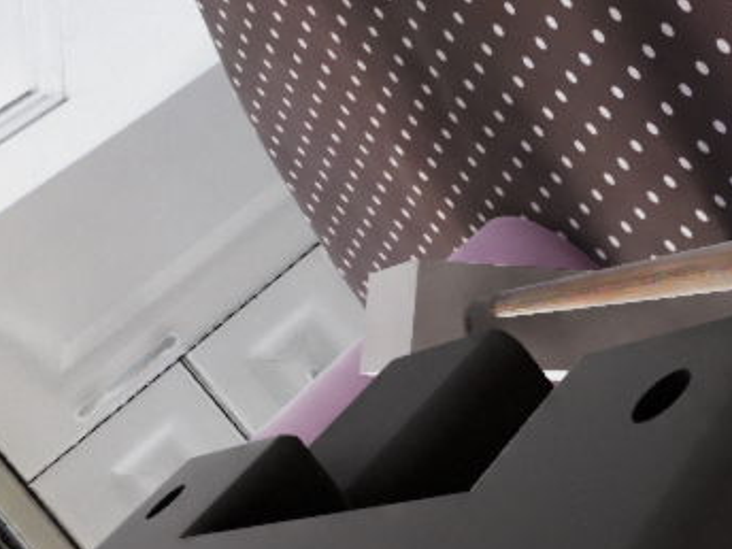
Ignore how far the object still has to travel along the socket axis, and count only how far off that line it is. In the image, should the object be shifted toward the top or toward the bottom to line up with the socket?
Toward the bottom
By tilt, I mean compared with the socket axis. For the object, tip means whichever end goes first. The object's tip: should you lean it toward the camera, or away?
away
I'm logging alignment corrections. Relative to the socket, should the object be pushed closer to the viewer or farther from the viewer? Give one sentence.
It should be pushed closer to the viewer.
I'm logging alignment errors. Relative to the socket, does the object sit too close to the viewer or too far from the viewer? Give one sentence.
It sits too far from the viewer.
